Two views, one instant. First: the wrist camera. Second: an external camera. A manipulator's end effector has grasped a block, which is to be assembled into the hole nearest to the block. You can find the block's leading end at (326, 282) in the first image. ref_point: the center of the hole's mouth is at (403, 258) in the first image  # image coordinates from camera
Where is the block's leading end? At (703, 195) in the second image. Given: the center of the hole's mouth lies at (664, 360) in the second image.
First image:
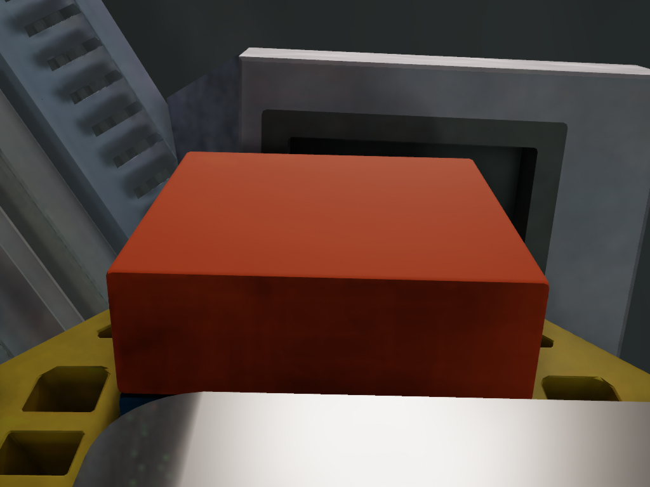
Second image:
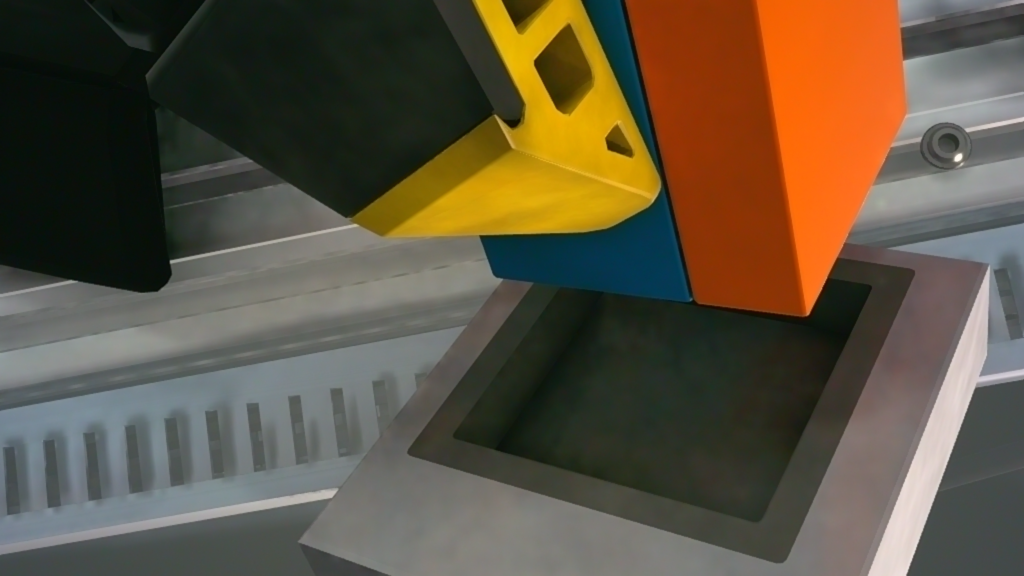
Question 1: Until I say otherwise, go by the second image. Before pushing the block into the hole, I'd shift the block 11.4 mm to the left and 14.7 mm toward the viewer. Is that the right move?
Not yet. Tilt the block's tail end 3° to the right, pivoting on its leading end. Then make that move, and guide it straight in.
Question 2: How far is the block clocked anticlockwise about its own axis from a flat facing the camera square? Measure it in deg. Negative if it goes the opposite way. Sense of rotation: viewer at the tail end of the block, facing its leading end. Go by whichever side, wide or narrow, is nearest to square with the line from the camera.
-28
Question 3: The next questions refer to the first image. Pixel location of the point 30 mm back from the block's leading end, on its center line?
(324, 359)
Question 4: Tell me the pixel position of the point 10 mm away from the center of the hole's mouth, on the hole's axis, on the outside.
(407, 274)
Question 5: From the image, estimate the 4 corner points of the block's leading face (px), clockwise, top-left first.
(186, 150), (473, 157), (448, 398), (198, 391)
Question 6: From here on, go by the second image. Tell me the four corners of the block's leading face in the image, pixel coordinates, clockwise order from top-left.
(625, 104), (909, 113), (808, 319), (492, 279)
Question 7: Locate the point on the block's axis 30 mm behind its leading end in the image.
(670, 41)
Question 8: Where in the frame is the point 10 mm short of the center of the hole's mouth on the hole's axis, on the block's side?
(656, 318)
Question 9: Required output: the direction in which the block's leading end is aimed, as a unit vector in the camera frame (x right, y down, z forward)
[0.27, 0.77, 0.58]
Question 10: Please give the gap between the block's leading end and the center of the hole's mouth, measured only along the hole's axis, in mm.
23.2 mm
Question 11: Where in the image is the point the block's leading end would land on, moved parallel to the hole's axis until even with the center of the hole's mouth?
(718, 296)
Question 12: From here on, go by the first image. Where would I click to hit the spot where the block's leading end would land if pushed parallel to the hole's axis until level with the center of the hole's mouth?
(326, 245)
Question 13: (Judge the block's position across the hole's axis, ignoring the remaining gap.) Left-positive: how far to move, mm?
-17.7 mm
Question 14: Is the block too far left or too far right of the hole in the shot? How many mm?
Left, 17.7 mm
